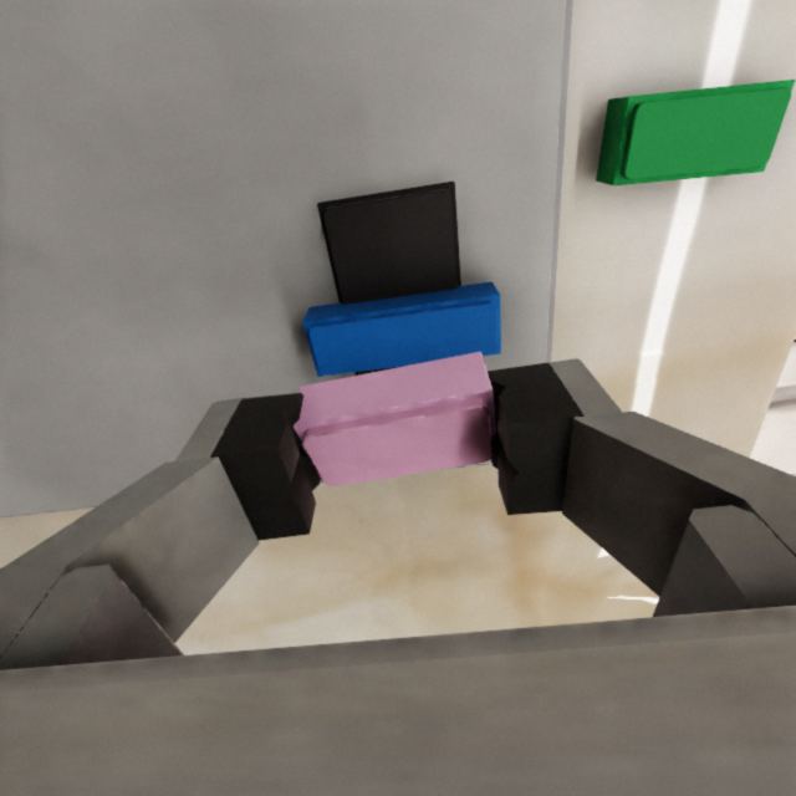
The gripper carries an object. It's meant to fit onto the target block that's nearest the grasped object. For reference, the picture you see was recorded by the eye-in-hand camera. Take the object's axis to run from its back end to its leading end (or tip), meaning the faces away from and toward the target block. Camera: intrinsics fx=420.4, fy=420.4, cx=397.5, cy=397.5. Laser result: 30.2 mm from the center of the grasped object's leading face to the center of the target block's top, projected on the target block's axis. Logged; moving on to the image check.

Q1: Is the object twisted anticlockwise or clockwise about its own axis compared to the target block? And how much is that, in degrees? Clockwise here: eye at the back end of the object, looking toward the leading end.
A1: anticlockwise, 4°
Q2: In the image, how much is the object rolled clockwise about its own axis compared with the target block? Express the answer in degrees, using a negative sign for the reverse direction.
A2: -4
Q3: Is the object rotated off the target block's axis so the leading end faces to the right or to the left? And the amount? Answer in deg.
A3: left, 1°
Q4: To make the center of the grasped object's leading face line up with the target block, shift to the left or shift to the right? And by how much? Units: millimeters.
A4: right, 1.7 mm
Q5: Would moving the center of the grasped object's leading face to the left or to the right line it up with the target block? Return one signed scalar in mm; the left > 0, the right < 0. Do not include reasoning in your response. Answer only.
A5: -1.7
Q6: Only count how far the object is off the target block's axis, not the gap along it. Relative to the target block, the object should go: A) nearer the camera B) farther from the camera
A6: B
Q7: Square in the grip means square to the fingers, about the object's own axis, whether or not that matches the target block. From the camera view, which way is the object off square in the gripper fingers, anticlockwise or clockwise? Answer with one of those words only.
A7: anticlockwise
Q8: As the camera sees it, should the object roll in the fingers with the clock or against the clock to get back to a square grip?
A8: with the clock
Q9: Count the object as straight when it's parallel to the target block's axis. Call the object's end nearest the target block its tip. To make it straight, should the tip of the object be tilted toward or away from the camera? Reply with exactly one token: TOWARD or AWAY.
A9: AWAY
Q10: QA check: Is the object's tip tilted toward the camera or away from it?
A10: The tip is tilted 10° toward the camera.
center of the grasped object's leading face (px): [397, 402]
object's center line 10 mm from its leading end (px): [399, 443]
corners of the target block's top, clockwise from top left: [305, 327], [497, 301], [498, 354], [319, 377]
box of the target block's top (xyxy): [305, 301, 498, 377]
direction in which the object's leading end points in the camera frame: [-0.04, -0.67, 0.74]
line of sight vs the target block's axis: 25°
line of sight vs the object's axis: 43°
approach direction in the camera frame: [-0.01, -0.54, 0.84]
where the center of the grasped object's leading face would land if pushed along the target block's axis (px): [397, 334]
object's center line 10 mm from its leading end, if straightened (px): [398, 436]
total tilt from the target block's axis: 10°
